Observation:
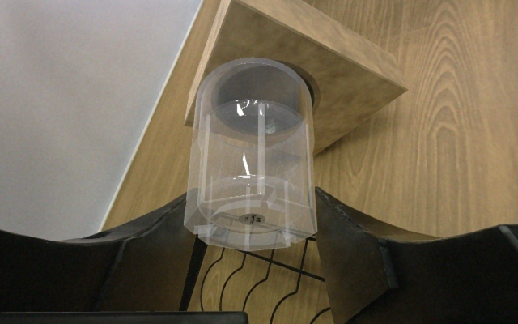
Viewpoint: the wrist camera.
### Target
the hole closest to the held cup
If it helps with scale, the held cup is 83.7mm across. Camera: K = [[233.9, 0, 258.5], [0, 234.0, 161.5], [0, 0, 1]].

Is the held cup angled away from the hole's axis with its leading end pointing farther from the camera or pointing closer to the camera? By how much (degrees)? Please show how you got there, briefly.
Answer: If it were straight, the held cup would be seen about 50° from end-on
It's seen about 39° from end-on
Its back end leans 50 - 39 = 11° closer to the camera, so its leading end points farther from the camera
Final answer: Farther, 11°
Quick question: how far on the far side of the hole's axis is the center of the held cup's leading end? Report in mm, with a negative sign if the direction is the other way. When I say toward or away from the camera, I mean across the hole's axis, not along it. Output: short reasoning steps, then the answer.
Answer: Leading end at (254,112), hole at (265,105)
Gap along the axis ≈ 28.7 mm
Pushed straight in, it lands at (253,84)
Its miss has a component of 21.4 px closer to the camera
Scale that way ≈ 0.86 px/mm
Offset = 21.4 / 0.86 = 24.9 mm
Final answer: -24.9
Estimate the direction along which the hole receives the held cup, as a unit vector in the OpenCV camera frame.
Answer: [-0.01, -0.88, 0.47]
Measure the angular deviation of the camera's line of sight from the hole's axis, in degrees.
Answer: 48°
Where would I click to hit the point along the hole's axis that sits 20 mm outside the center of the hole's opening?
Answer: (266,123)
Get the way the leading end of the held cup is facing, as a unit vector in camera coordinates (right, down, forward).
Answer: [0.00, -0.78, 0.63]
